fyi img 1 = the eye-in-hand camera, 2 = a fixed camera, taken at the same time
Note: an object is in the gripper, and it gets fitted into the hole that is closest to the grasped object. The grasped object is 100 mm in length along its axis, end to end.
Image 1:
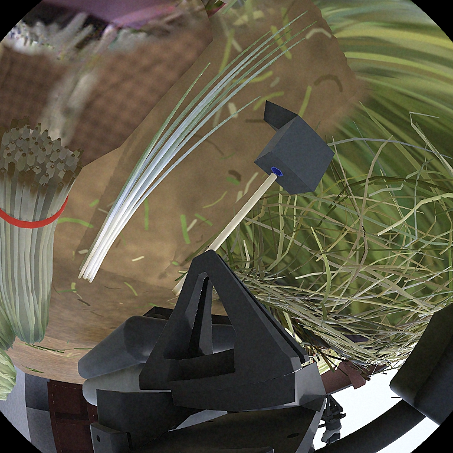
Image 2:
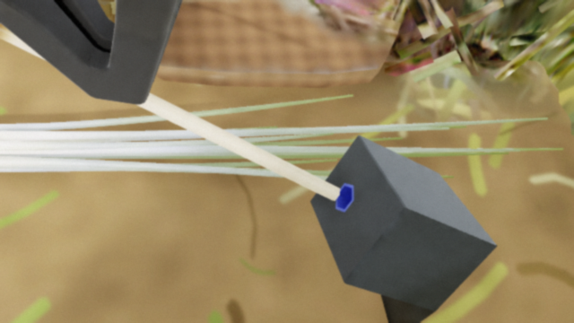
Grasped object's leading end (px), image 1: [274, 175]
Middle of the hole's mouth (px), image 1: [276, 171]
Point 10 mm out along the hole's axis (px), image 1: [269, 182]
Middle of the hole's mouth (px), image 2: [344, 197]
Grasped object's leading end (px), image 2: [335, 194]
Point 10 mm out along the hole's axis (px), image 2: [318, 187]
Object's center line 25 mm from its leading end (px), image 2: [267, 160]
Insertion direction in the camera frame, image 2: [0.83, 0.34, 0.45]
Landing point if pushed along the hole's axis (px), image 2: [344, 197]
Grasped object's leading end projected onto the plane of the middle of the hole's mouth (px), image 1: [276, 171]
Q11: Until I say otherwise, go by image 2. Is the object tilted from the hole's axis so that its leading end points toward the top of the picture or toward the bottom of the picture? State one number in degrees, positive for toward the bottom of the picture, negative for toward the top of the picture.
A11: 4
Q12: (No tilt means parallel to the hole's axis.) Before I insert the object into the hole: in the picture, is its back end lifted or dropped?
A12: Lifted
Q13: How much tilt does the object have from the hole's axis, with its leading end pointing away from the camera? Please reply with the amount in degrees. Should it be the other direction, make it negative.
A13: -4
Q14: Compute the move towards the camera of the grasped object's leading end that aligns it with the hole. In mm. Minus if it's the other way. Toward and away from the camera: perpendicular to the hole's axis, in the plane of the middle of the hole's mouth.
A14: 0.0
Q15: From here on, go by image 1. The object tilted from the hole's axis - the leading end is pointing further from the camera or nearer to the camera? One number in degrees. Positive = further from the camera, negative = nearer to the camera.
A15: 3
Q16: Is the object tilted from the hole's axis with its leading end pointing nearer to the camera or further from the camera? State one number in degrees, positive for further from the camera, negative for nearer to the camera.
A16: 3
